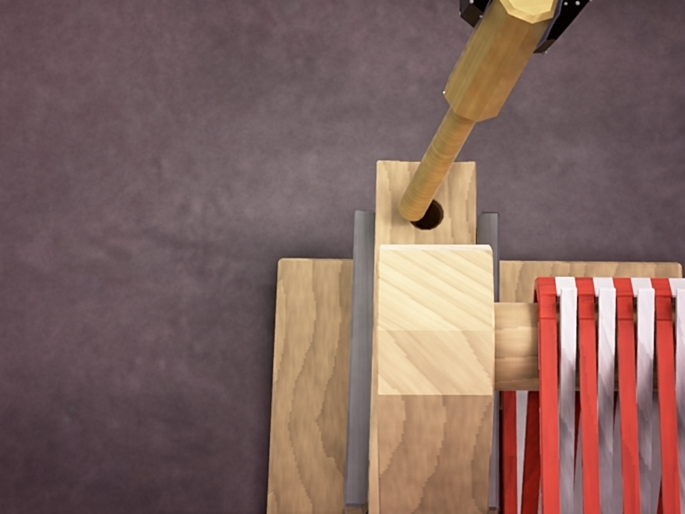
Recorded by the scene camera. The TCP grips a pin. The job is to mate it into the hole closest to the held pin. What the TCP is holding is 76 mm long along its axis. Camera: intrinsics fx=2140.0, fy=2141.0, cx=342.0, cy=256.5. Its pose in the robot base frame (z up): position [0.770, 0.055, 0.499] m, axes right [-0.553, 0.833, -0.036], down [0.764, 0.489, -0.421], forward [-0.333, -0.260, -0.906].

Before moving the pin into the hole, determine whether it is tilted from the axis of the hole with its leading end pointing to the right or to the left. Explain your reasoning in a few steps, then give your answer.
Leading end at (409, 212)
50 mm back along its center line: (484, 75)
If it were straight, that would be at (407, 99)
The difference has a component of 77.3 px to the right
At about 5.12 px/mm, that's 77.3 / 5.12 = 15.1 mm
Its top leans asin(15.1 / 50) = 18° that way, so its leading end points to the left
So: left
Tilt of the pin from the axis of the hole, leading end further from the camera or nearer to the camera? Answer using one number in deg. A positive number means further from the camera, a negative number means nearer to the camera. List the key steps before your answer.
Leading end at (409, 212)
50 mm back along its center line: (484, 75)
If it were straight, that would be at (407, 99)
The difference has a component of 29.9 px further from the camera
At about 4.47 px/mm, that's 29.9 / 4.47 = 6.7 mm
Its top leans asin(6.7 / 50) = 8° that way, so its leading end points nearer to the camera
So: -8
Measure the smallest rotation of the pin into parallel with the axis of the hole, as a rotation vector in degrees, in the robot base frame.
[10, 16, 0]
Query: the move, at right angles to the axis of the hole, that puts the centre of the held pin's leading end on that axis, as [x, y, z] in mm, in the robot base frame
[-3.4, 2.1, 0.0]
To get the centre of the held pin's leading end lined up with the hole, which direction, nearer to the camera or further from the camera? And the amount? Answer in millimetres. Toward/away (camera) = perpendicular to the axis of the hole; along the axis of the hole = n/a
further, 1.7 mm
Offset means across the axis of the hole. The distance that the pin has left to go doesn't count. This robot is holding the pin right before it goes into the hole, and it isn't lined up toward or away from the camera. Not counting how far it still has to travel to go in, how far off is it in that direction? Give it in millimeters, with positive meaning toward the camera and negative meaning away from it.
+1.7 mm
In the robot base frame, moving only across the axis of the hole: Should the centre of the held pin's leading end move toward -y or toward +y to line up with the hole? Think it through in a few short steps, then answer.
Move to the right ≈ 3.6 mm, along [-0.55, 0.84, 0.00]
Move further from the camera ≈ 1.7 mm, along [-0.84, -0.55, 0.00]
y: 3.6 × 0.84 + 1.7 × -0.55 = 2.1 mm
So: +y
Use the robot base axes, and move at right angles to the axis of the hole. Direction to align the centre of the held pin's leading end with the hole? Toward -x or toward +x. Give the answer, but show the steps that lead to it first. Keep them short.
Move to the right ≈ 3.6 mm, along [-0.55, 0.84, 0.00]
Move further from the camera ≈ 1.7 mm, along [-0.84, -0.55, 0.00]
x: 3.6 × -0.55 + 1.7 × -0.84 = -3.4 mm
So: -x
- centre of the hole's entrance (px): (425, 213)
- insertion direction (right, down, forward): [0.04, 0.42, 0.91]
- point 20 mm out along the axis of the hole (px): (425, 171)
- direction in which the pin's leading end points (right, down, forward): [-0.27, 0.52, 0.81]
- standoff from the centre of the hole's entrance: 4.1 mm
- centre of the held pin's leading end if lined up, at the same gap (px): (425, 205)
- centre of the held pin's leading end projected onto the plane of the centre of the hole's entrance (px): (409, 221)
